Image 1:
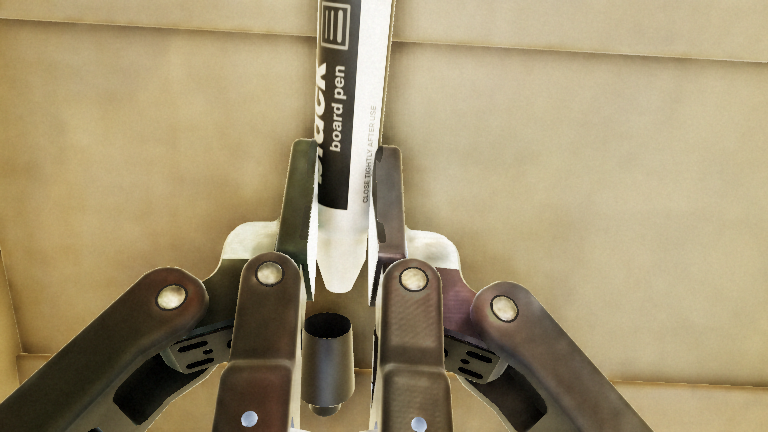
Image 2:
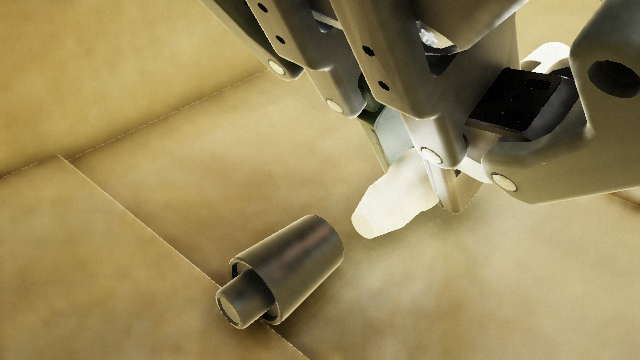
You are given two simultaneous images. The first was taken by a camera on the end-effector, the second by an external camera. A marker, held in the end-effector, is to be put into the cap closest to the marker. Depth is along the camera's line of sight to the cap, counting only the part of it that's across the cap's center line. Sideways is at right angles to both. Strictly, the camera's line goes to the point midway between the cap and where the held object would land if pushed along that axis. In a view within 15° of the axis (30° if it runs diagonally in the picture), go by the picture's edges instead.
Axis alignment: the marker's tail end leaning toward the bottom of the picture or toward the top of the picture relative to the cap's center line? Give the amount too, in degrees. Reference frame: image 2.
Up, 1 degree
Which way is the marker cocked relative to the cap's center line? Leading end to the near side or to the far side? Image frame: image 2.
Far side
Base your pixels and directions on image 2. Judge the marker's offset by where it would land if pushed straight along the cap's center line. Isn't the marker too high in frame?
No
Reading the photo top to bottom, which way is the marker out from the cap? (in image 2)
Toward the bottom
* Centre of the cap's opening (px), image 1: (327, 325)
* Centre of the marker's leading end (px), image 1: (338, 285)
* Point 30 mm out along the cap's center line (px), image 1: (329, 234)
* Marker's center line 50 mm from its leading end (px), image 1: (349, 120)
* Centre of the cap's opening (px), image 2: (321, 240)
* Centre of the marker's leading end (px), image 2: (362, 226)
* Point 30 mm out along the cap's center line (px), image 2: (393, 185)
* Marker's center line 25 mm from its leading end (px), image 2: (419, 179)
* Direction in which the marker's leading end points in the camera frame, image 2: [-0.70, 0.50, -0.51]
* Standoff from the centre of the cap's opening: 12.8 mm
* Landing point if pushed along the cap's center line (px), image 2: (330, 251)
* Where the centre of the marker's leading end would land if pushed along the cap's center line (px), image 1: (337, 322)
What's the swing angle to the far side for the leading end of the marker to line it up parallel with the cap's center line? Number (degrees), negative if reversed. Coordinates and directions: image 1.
-4
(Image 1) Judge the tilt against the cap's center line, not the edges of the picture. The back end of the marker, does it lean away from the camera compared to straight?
No
